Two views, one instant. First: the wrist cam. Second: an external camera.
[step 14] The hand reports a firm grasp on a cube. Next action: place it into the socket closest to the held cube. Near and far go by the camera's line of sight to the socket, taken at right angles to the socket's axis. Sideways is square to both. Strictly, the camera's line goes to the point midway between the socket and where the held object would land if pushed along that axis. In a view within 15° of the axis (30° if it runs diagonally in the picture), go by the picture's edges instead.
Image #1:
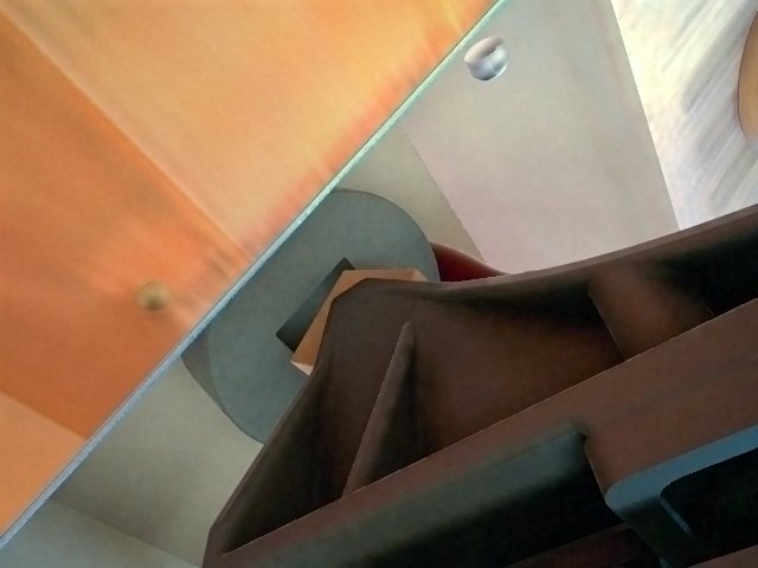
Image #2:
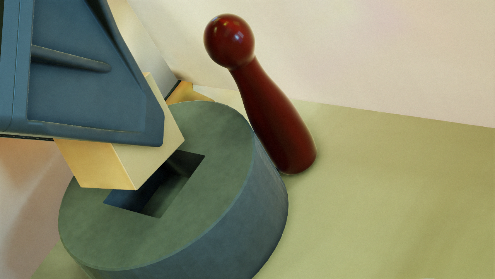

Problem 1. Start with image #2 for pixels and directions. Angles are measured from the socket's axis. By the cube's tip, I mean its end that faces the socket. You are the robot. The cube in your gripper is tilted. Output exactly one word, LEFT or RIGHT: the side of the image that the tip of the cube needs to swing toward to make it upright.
RIGHT

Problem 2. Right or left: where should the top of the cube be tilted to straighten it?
left

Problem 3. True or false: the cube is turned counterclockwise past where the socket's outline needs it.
True

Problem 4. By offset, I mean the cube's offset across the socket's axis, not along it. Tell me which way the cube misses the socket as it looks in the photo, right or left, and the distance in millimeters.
Left, 2.8 millimeters

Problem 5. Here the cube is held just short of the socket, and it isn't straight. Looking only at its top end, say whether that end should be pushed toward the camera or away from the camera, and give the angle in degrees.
Toward the camera, 11°

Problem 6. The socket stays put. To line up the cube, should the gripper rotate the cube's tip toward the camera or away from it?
Rotate the tip 11° away from the camera.

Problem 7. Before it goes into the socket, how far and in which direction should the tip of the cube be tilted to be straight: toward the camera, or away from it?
11° away from the camera
